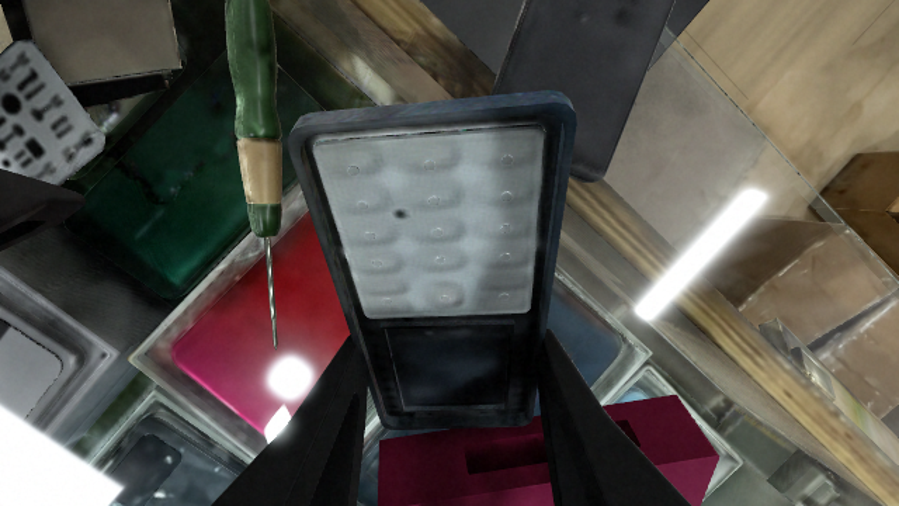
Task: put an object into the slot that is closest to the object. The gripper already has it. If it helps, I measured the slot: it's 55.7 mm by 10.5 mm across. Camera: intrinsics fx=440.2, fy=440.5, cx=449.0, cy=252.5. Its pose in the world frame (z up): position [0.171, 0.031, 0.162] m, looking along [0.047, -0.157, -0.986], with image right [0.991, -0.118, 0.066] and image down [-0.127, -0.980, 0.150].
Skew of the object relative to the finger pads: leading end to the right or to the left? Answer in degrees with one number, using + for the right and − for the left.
1

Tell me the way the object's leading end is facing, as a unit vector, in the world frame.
[0.00, -0.83, -0.56]

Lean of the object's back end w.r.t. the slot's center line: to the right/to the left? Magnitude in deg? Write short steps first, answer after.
Leading end at (456,421)
50 mm back along its center line: (446,333)
If it were straight, that would be at (442,307)
The difference has a component of 6.0 px to the right
At about 3.63 px/mm, that's 6.0 / 3.63 = 1.7 mm
Its back end leans asin(1.7 / 50) = 2° that way, so its leading end points to the left
Final answer: Right, 2°

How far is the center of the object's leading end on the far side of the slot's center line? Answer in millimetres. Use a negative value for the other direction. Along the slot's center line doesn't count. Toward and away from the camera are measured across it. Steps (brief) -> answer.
Leading end at (456,421), slot at (550,446)
Gap along the axis ≈ 1.9 mm
Pushed straight in, it lands at (456,425)
Its miss has a component of 19.7 px further from the camera
Scale that way ≈ 2.65 px/mm
Offset = 19.7 / 2.65 = 7.4 mm
Final answer: 7.4

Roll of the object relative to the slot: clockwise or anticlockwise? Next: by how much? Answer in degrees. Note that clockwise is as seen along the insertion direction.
Clockwise, 8°

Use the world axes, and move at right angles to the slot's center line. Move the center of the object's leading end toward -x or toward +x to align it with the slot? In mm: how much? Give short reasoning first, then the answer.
Move to the right ≈ 31.0 mm, along [0.98, -0.07, 0.16]
Move further from the camera ≈ -7.5 mm, along [0.18, 0.38, -0.91]
x: 31.0 × 0.98 + -7.5 × 0.18 = 29.0 mm
Final answer: +x, 29.0 mm

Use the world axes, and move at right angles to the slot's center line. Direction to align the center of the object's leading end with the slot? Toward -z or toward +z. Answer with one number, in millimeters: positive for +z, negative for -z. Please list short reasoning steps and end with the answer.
Move to the right ≈ 31.0 mm, along [0.98, -0.07, 0.16]
Move further from the camera ≈ -7.5 mm, along [0.18, 0.38, -0.91]
z: 31.0 × 0.16 + -7.5 × -0.91 = 11.8 mm
Final answer: 11.8

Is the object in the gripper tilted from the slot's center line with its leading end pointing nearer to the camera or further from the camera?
Further

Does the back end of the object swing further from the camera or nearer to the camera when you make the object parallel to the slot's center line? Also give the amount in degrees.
Further, 11°

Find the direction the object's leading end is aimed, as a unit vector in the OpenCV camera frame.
[0.06, 0.73, 0.68]

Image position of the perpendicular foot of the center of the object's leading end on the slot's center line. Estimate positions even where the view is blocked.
(551,442)
